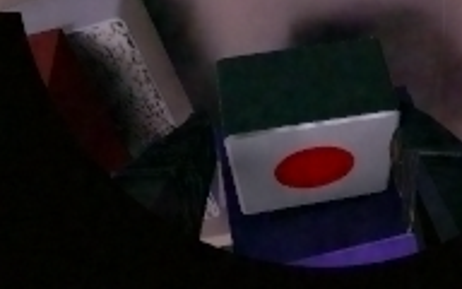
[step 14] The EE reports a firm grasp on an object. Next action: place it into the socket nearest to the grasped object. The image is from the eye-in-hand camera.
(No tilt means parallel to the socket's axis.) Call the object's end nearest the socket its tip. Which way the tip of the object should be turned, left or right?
It should be turned to the right.

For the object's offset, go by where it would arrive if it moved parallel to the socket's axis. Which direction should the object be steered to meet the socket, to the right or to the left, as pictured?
It should be steered to the right.

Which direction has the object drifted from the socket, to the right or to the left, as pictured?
It has drifted to the left.

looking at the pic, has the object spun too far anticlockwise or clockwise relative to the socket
clockwise

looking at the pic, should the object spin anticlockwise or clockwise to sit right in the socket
anticlockwise

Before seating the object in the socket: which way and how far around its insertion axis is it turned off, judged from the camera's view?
clockwise 2°
